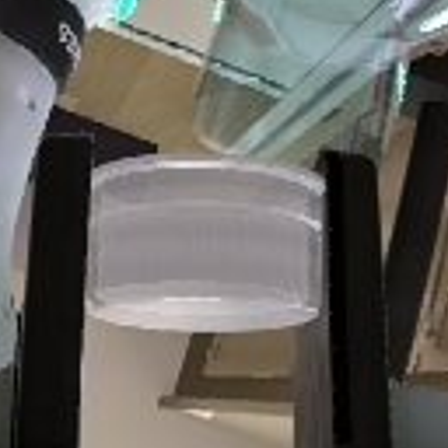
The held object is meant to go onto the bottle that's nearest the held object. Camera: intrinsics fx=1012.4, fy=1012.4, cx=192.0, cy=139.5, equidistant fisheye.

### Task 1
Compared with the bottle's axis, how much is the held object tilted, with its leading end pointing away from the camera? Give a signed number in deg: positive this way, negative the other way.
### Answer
-3.0

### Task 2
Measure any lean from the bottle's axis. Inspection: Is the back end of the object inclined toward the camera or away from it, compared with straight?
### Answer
The back end is inclined 3.0° away from the camera.

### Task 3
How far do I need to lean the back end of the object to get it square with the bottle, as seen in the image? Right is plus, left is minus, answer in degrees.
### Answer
-15.2°

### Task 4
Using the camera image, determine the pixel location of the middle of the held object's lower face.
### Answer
[204, 188]

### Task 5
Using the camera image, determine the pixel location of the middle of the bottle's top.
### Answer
[285, 142]

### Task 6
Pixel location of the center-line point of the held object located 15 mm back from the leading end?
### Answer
[202, 317]

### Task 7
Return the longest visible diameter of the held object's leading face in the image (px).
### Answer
246 px

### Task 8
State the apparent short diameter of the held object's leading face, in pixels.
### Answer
66 px

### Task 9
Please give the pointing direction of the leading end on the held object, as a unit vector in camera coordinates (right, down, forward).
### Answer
[0.02, -0.95, 0.31]

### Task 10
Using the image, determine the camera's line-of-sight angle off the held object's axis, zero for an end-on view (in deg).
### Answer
74.5 degrees

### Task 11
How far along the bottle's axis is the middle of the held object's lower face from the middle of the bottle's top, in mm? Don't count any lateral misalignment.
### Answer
8.2 mm

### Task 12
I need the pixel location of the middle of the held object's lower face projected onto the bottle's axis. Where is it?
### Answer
[267, 206]
